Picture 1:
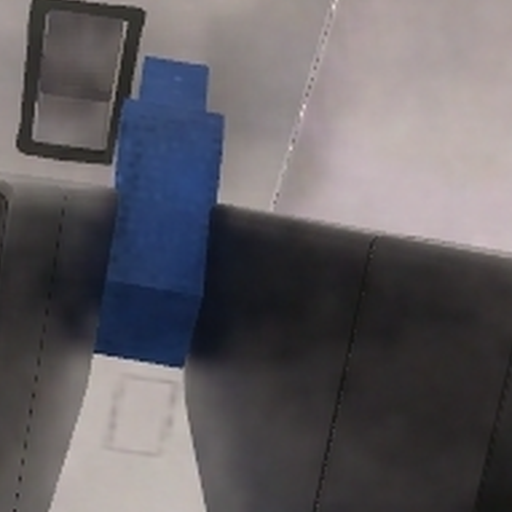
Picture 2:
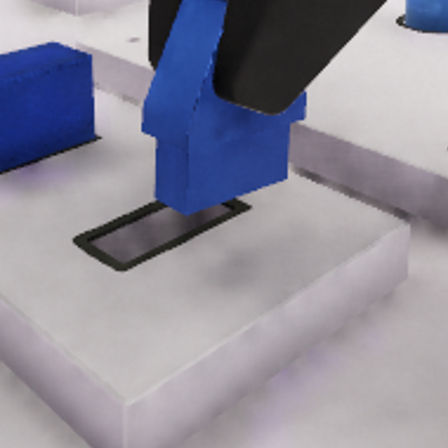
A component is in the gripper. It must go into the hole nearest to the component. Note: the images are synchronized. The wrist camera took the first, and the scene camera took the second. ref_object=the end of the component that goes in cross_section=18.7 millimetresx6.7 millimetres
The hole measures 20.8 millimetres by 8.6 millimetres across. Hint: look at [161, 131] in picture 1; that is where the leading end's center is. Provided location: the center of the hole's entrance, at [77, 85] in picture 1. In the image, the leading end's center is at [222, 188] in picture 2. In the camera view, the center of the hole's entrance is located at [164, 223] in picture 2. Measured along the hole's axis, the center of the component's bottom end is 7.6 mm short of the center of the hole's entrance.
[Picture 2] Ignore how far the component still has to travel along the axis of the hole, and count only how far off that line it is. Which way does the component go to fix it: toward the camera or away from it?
Away from the camera, 5 mm.

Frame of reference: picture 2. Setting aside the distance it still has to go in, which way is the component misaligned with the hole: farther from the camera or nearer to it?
Nearer

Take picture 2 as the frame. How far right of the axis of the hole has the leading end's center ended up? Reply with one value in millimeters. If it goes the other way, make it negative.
8

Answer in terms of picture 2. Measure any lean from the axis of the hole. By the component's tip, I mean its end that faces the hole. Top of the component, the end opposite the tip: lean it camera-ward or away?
Camera-ward

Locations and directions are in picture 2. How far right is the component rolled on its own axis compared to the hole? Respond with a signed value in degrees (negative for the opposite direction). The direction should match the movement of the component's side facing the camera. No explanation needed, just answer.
-1

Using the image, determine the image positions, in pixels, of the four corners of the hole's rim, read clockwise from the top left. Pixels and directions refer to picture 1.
[46, 7], [128, 19], [105, 156], [30, 145]

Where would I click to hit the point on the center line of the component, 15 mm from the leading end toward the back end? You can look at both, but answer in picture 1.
[153, 234]

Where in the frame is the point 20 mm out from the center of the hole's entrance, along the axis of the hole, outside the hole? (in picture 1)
[57, 227]

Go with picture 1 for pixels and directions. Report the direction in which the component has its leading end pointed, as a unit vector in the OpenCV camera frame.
[0.08, -0.58, 0.81]

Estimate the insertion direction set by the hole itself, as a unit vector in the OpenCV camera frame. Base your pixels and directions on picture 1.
[0.08, -0.64, 0.76]

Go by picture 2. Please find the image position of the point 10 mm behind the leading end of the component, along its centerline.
[226, 115]

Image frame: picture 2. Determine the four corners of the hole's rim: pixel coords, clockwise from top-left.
[84, 239], [198, 188], [237, 207], [122, 265]

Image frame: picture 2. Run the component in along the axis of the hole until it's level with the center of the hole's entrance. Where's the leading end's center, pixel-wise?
[223, 240]

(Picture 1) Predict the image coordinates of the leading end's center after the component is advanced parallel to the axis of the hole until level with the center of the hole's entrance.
[165, 80]

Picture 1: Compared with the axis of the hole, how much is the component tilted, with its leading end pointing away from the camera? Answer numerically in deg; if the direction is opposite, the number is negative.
5

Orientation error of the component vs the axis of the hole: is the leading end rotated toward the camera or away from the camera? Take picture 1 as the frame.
away
